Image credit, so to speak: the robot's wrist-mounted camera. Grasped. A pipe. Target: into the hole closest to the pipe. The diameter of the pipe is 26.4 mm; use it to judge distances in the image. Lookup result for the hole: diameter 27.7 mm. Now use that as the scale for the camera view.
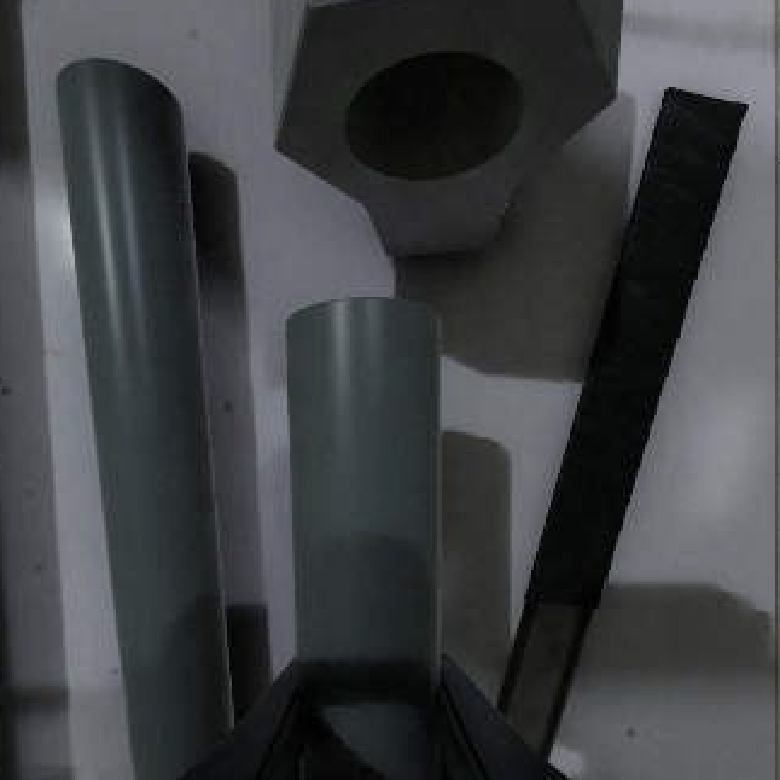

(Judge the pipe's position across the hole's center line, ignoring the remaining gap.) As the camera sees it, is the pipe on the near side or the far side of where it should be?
the far side
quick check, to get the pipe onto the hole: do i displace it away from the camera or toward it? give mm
toward the camera, 1.8 mm
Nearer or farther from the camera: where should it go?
nearer
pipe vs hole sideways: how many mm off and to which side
10.8 mm, left
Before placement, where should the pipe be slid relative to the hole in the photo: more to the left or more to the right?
It should be slid more to the right.
